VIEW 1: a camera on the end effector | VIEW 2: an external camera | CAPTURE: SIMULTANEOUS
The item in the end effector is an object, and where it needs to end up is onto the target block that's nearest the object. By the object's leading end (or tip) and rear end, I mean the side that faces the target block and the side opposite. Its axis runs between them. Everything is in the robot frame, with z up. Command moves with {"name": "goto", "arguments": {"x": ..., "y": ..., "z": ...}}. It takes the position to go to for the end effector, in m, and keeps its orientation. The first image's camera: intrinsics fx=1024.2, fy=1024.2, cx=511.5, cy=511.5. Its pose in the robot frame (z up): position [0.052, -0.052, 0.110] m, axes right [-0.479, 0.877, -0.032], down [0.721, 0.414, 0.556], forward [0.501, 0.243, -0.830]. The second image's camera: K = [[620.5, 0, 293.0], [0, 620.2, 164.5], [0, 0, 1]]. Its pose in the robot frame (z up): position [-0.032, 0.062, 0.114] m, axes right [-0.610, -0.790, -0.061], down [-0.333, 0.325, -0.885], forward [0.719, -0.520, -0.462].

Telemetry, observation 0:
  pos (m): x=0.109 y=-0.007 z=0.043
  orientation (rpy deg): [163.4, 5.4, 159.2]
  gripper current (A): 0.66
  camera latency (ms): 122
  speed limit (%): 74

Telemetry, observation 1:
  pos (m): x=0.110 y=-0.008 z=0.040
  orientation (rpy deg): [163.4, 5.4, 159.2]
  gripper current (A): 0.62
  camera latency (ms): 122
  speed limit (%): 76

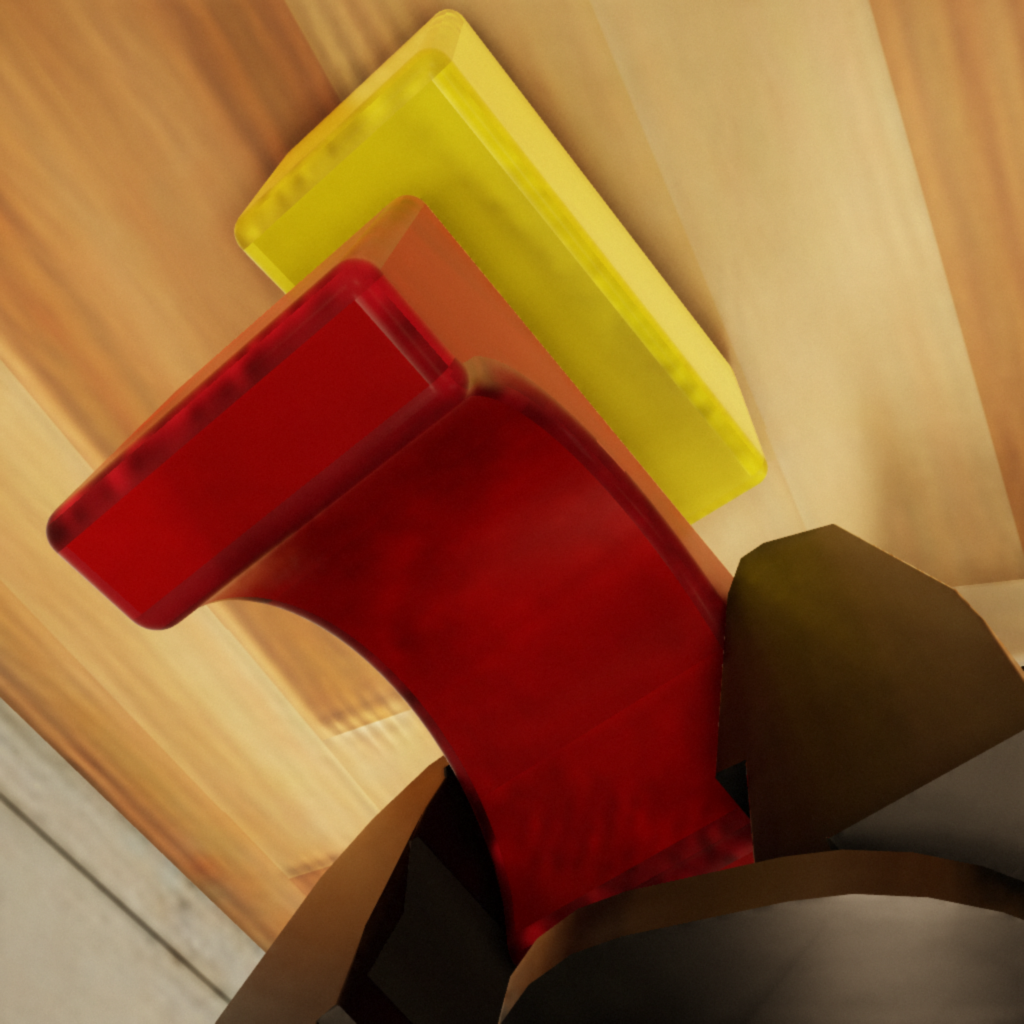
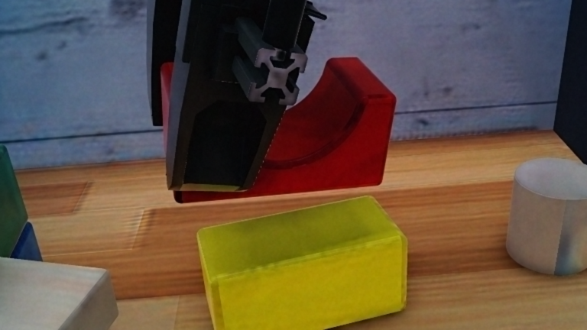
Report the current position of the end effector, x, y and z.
x=0.110 y=-0.008 z=0.040
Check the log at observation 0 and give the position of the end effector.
x=0.109 y=-0.007 z=0.043
